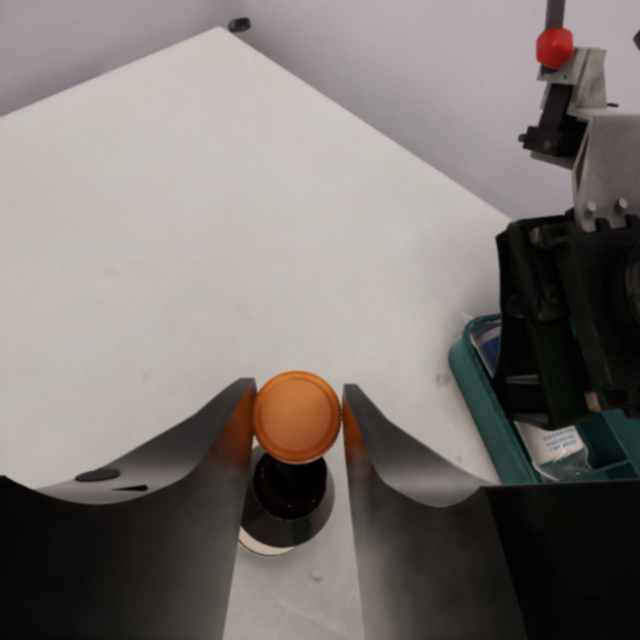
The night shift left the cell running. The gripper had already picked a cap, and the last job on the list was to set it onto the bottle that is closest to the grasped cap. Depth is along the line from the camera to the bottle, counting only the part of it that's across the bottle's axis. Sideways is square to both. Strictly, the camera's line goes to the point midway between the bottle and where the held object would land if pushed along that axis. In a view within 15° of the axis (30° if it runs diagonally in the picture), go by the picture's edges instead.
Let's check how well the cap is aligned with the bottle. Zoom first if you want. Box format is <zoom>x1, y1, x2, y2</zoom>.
<zoom>170, 350, 410, 590</zoom>
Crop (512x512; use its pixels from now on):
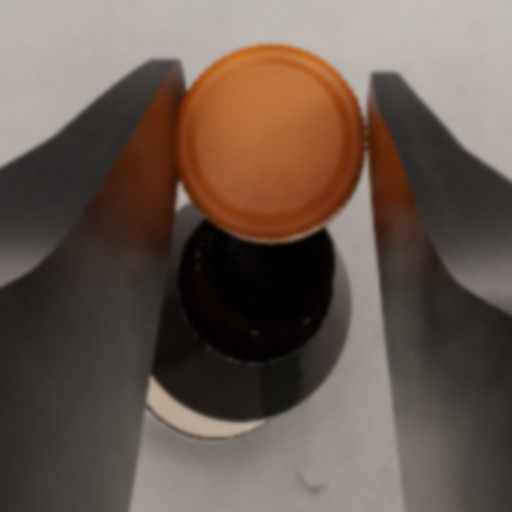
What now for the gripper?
Tilt the cap's top 3.0 degrees right and 16.8 degrees away from the camera, pivoting on its bottom. Move the cap 8.0 mm right and 10.0 mm toward the camera. Then slide it straight on.
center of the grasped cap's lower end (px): [273, 148]
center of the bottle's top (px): [268, 259]
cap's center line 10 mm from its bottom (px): [271, 142]
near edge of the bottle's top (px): [234, 324]
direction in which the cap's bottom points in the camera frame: [-0.01, 0.30, 0.96]
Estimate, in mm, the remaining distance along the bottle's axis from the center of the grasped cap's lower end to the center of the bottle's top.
Can't tell exactly from nearly end-on: probably 11 to 30 mm. A side view would help.
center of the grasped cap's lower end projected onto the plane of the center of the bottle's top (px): [255, 187]
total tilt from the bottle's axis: 17.0 degrees
